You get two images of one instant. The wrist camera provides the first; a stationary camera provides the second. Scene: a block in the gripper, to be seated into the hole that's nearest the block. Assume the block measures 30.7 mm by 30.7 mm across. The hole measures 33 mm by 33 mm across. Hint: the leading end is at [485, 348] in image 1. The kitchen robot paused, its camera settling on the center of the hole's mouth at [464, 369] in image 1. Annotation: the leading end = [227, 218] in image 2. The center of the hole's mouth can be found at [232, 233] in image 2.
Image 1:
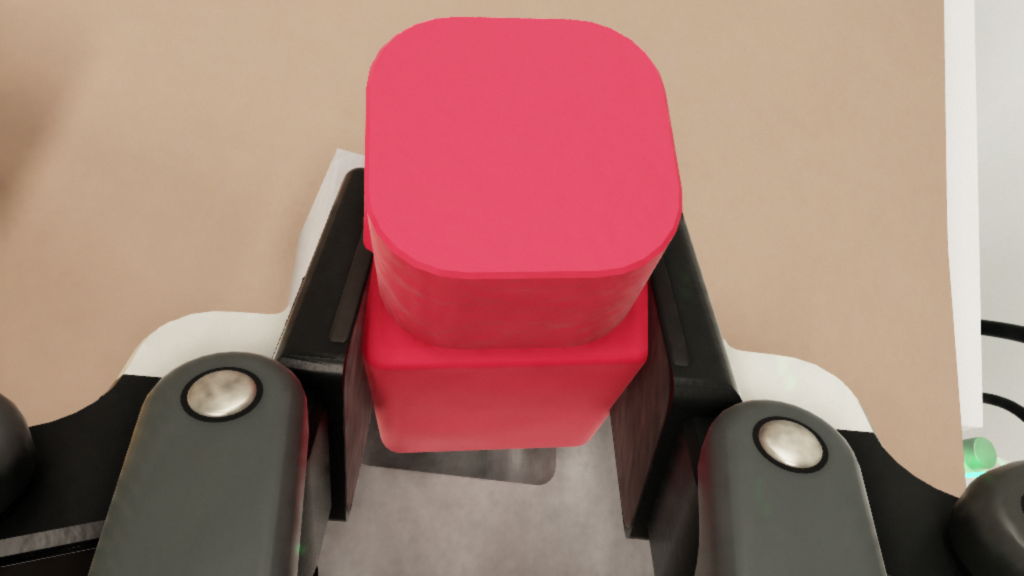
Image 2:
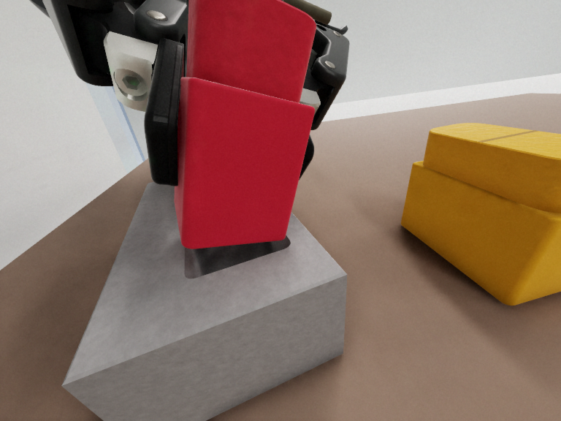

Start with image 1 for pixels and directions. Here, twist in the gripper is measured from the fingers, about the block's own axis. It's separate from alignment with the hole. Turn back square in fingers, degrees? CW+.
+7°
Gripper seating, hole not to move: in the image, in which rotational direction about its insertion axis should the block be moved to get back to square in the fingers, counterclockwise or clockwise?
Clockwise
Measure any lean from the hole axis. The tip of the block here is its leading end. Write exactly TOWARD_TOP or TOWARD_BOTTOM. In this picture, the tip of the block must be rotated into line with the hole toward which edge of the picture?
TOWARD_TOP
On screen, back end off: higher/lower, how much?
Higher, 3°
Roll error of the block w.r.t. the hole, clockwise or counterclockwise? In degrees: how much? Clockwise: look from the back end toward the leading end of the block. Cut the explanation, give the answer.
Counterclockwise, 6°
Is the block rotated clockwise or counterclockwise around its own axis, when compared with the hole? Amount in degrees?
Counterclockwise, 6°
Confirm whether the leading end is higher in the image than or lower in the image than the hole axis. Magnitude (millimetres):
Higher, 1.5 mm
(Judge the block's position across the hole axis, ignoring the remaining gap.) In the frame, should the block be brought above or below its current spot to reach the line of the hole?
Below
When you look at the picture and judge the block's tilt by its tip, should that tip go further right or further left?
The tip should go further left.
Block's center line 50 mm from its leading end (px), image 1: [517, 169]
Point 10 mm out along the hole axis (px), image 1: [488, 352]
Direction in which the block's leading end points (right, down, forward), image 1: [-0.09, 0.40, 0.91]
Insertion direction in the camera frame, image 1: [-0.40, 0.32, 0.86]
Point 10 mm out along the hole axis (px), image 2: [226, 209]
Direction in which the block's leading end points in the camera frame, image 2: [-0.20, 0.89, 0.41]
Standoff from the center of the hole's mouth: 7.3 mm
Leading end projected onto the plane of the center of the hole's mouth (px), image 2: [232, 236]
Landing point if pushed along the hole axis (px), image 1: [467, 360]
